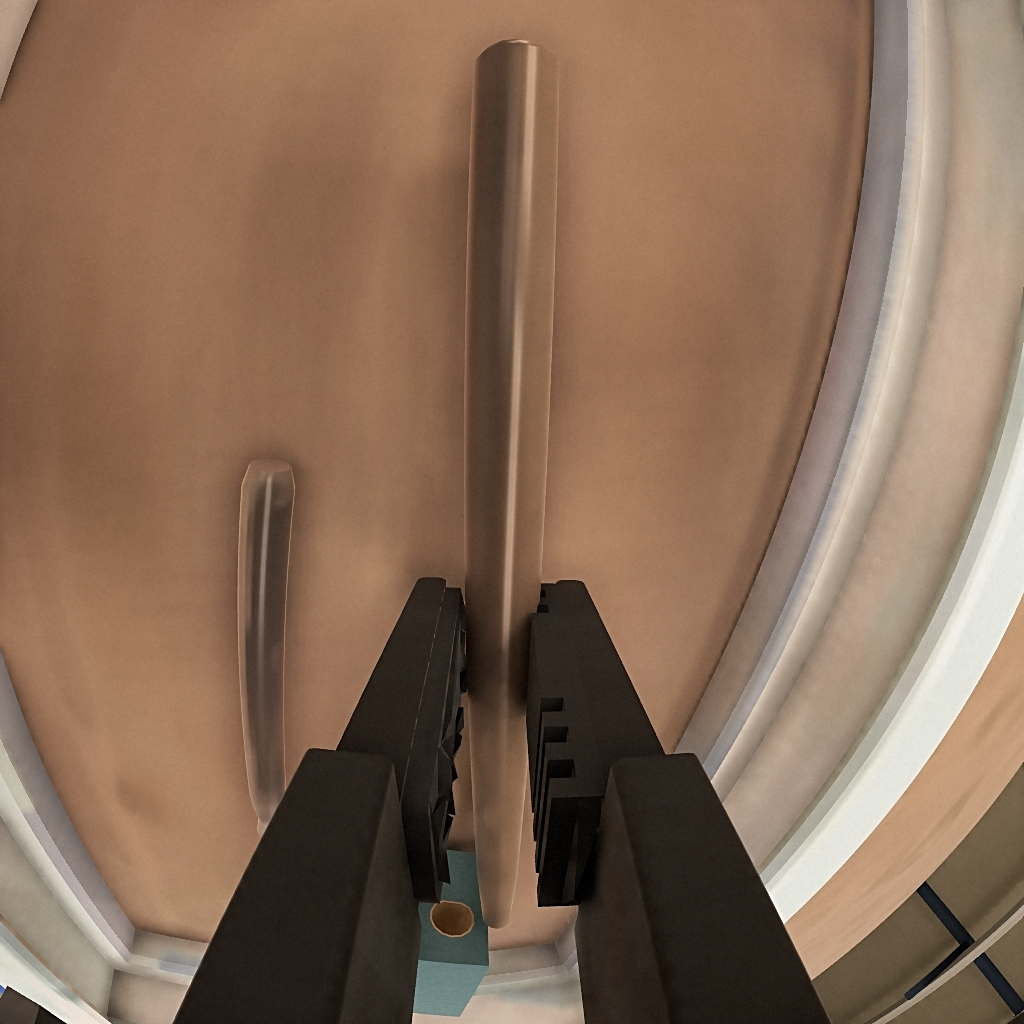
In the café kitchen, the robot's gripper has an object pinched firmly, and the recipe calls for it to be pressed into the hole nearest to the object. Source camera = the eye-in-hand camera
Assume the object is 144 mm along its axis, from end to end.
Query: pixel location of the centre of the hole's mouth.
[451, 917]
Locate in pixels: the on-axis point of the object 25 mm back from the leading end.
[497, 859]
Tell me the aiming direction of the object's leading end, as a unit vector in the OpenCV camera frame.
[-0.03, 0.95, 0.32]
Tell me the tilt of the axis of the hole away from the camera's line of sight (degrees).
27.6
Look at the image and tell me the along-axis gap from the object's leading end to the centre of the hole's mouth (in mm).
3.0
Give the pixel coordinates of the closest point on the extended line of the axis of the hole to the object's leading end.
[453, 912]
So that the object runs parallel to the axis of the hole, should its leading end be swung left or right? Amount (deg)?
10.7 degrees left
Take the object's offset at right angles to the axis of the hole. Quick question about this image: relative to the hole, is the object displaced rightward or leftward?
It's displaced rightward.
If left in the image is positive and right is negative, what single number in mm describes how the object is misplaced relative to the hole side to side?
-9.0 mm
